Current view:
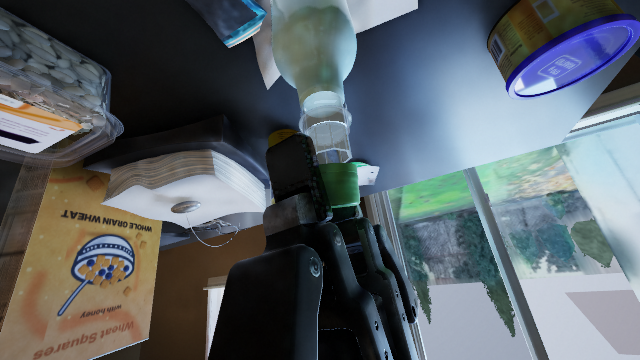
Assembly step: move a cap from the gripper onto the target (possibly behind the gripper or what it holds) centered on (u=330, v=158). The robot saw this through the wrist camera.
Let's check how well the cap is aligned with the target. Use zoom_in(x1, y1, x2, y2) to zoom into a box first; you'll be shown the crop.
zoom_in(280, 120, 390, 230)
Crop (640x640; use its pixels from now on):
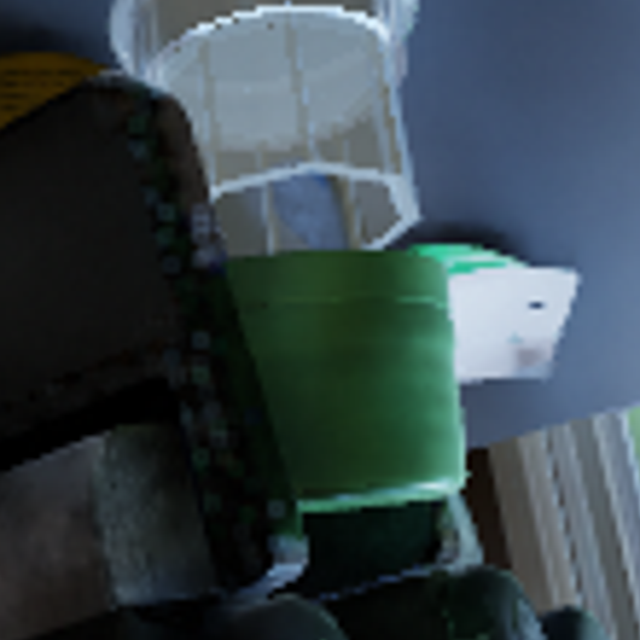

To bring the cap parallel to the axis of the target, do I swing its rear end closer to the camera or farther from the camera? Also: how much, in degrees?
closer, 12°

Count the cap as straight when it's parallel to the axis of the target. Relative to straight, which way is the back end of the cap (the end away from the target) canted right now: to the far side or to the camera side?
Far side

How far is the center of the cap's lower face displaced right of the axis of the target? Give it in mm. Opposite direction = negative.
-1.7

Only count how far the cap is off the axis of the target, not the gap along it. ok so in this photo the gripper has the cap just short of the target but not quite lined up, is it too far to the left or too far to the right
too far to the left
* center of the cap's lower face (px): [281, 287]
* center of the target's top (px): [294, 225]
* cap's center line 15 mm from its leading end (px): [300, 477]
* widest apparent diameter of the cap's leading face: 332 px
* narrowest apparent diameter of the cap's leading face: 65 px
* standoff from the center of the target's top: 5.3 mm
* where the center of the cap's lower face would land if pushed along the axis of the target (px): [273, 226]
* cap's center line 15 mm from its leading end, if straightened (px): [307, 469]
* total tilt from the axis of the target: 12°
